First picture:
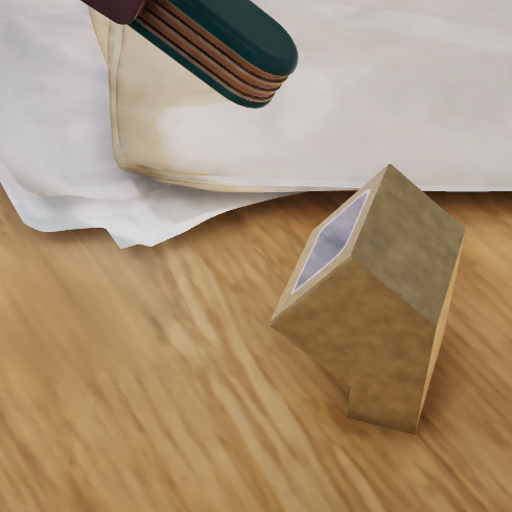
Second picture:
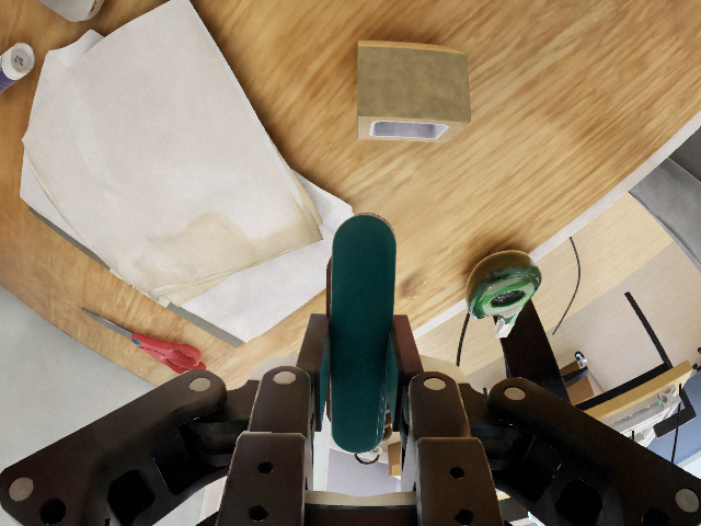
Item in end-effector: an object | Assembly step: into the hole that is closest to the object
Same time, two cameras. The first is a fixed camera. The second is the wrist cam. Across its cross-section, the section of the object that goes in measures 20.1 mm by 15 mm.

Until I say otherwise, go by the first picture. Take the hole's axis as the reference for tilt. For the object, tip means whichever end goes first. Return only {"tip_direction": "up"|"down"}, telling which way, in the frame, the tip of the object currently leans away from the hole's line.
{"tip_direction": "up"}

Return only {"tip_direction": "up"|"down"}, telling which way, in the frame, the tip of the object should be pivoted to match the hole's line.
{"tip_direction": "down"}

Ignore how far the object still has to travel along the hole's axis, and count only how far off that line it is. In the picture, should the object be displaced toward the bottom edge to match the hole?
Yes

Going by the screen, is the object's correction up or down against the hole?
The correction is down on the screen.

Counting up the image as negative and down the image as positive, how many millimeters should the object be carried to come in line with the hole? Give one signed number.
+21.2 mm

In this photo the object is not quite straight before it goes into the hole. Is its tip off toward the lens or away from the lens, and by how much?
Toward the lens, 3°

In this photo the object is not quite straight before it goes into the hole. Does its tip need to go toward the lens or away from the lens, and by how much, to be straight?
Away from the lens, 3°
